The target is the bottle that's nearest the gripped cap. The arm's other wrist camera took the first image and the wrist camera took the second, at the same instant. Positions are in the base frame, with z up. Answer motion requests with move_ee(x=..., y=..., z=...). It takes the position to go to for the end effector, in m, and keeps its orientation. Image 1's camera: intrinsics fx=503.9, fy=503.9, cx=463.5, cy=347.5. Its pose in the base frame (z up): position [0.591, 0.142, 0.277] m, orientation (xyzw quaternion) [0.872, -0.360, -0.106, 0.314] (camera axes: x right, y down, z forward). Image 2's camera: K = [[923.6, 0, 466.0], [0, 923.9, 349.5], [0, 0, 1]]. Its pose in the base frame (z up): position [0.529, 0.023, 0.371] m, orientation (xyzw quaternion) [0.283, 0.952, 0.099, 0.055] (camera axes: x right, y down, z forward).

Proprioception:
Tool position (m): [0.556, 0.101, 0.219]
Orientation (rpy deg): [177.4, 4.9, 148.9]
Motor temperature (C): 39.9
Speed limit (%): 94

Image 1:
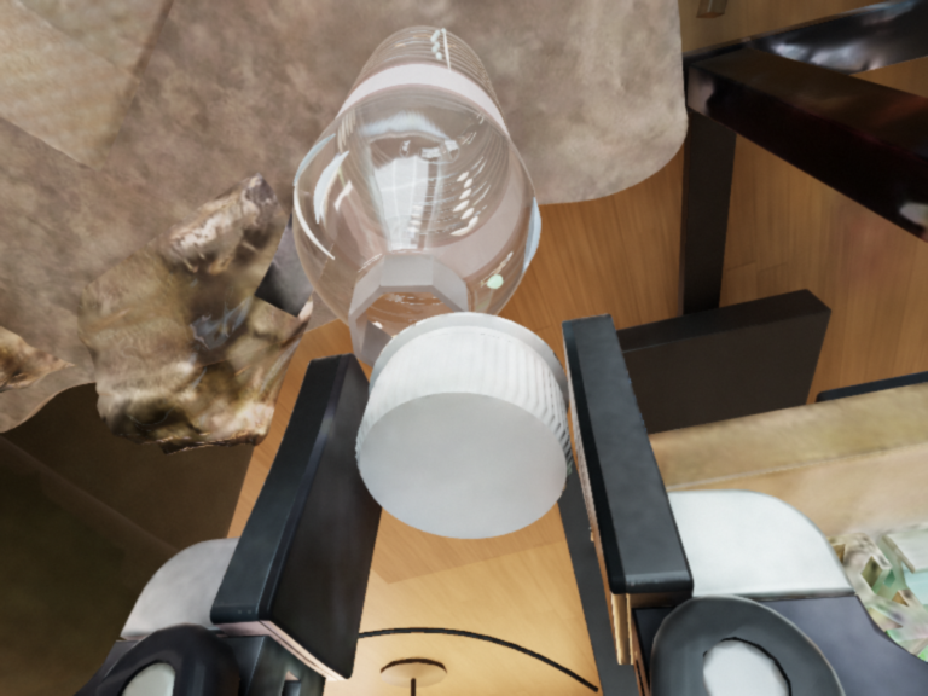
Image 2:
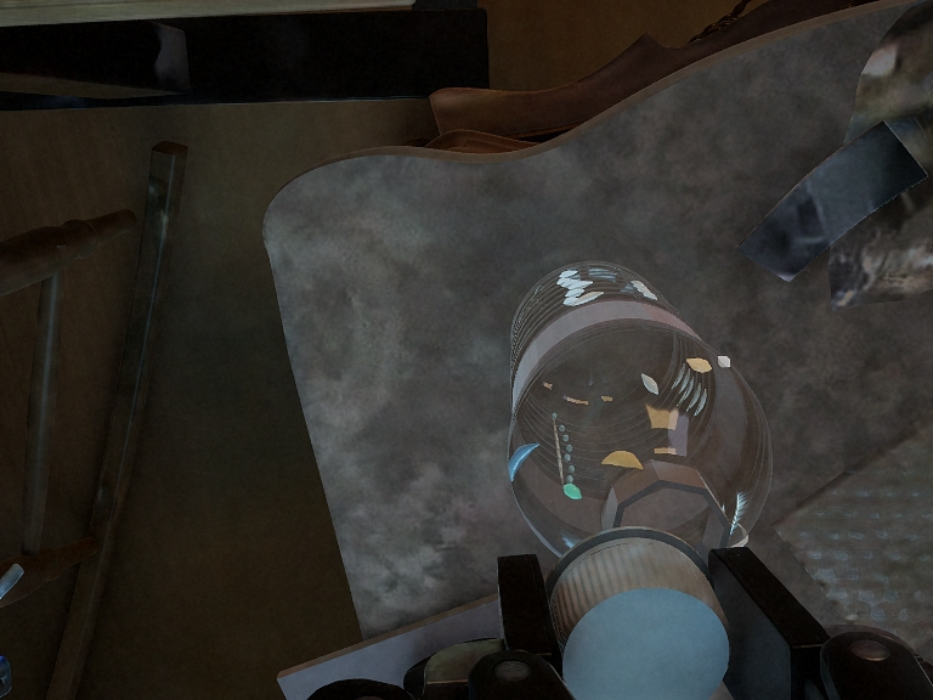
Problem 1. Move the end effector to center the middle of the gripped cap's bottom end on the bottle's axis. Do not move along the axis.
move_ee(x=0.546, y=0.105, z=0.219)
